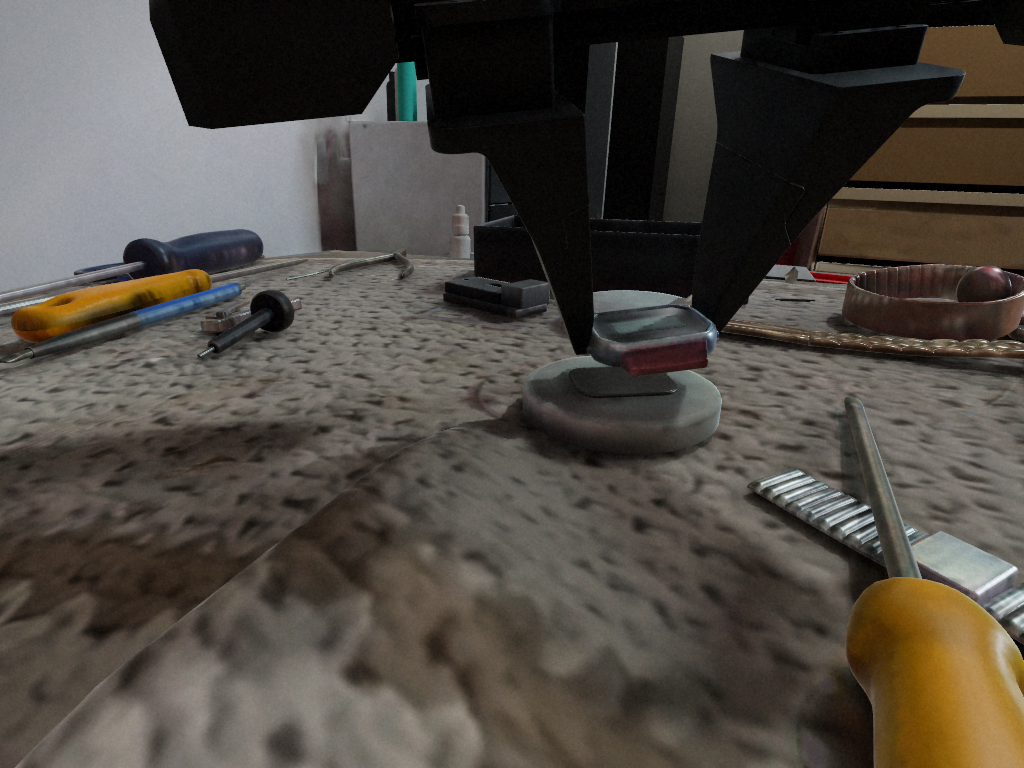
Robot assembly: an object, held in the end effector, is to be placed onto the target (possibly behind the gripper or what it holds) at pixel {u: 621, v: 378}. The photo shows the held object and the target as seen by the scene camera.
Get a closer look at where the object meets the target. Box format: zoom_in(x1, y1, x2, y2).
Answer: zoom_in(510, 230, 820, 540)
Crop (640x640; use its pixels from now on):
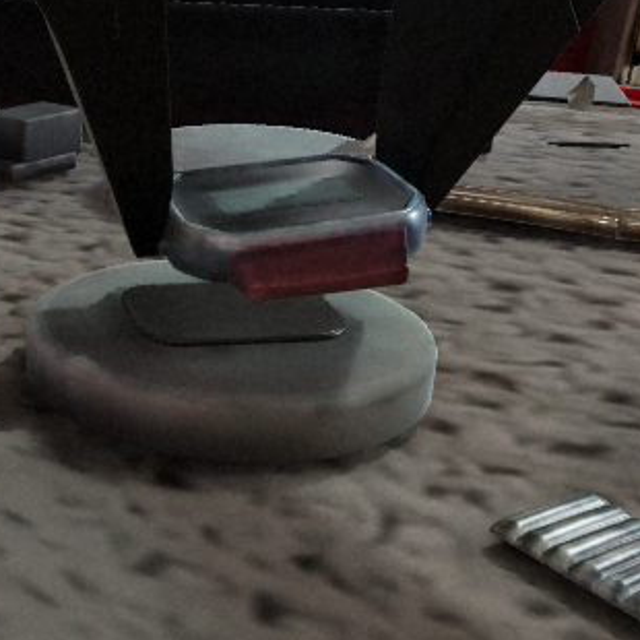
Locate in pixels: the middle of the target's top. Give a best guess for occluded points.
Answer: (230, 307)
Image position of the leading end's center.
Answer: (282, 240)
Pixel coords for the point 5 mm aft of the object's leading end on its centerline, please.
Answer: (283, 207)
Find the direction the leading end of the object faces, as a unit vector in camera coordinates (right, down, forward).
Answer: [0.08, 0.90, 0.43]
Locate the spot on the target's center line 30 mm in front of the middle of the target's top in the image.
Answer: (246, 95)
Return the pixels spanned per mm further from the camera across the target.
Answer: 2.4
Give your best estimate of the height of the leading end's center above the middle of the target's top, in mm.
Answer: 9.1
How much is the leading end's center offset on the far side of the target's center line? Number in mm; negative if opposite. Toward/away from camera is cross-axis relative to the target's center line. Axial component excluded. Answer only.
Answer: +4.1
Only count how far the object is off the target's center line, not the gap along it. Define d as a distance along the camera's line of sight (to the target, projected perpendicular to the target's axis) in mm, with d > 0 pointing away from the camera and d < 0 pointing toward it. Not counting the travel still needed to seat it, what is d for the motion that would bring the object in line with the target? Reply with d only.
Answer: -4.1
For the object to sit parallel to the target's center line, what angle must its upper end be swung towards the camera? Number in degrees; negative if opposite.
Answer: -6
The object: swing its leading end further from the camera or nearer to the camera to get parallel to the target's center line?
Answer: nearer
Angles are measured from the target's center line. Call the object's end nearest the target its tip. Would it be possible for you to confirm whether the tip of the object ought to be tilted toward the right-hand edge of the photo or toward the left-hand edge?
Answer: It ought to be tilted toward the left-hand edge.
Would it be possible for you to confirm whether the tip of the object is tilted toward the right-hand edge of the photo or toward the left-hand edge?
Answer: It is tilted toward the right-hand edge.
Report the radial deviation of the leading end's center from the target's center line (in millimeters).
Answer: 7.6
